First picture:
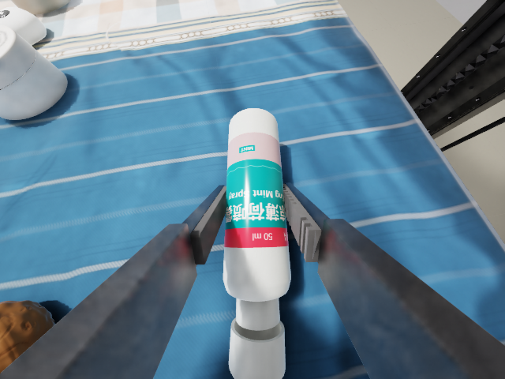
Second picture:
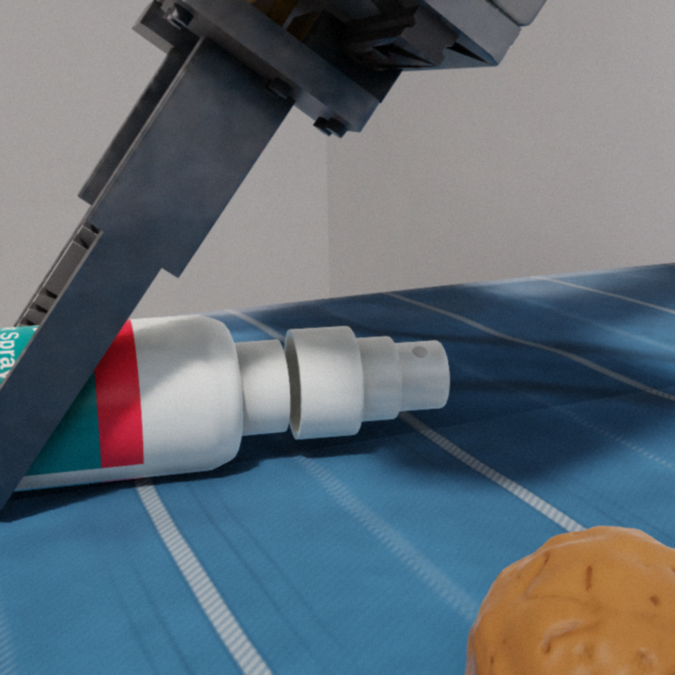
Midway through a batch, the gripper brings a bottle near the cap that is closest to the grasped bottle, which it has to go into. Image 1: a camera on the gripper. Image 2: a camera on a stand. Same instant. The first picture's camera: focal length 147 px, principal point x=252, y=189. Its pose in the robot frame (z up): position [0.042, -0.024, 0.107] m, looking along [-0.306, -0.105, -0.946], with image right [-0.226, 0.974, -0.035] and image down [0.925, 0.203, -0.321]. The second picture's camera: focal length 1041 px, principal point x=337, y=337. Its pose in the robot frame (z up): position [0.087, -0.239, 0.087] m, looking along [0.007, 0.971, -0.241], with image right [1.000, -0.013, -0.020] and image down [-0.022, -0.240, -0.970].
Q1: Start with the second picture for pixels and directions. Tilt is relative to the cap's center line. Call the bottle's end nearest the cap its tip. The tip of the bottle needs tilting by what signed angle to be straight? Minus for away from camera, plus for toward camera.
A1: +3°
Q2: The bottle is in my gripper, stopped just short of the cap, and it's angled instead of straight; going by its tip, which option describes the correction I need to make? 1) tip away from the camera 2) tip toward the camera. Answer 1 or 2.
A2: 2
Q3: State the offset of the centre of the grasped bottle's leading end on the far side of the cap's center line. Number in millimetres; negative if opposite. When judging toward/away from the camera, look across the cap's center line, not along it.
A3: 0.1
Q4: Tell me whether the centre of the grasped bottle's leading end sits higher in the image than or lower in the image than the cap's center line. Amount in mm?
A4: 0.1 mm lower
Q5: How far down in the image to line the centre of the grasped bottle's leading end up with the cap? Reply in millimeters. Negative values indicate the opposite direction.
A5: -0.1
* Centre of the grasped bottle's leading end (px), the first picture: x=257, y=317
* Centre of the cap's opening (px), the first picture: x=257, y=324
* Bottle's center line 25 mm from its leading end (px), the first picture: x=256, y=259
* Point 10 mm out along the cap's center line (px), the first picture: x=258, y=299
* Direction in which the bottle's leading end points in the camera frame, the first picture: [0.02, 0.95, -0.32]
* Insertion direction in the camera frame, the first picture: [-0.04, 0.95, -0.31]
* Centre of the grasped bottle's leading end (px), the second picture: x=280, y=385
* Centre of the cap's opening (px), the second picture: x=292, y=384
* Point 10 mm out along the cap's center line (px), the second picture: x=247, y=387
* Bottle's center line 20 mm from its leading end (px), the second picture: x=190, y=393
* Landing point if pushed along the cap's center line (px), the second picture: x=292, y=384
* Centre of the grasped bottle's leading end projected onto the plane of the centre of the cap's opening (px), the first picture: x=257, y=324
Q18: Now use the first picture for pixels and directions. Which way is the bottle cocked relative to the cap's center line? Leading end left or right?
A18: Right
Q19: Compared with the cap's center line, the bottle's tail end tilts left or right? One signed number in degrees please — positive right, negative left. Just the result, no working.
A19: -3
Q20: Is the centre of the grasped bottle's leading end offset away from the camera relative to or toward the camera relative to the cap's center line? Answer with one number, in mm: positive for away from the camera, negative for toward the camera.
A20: 0.1
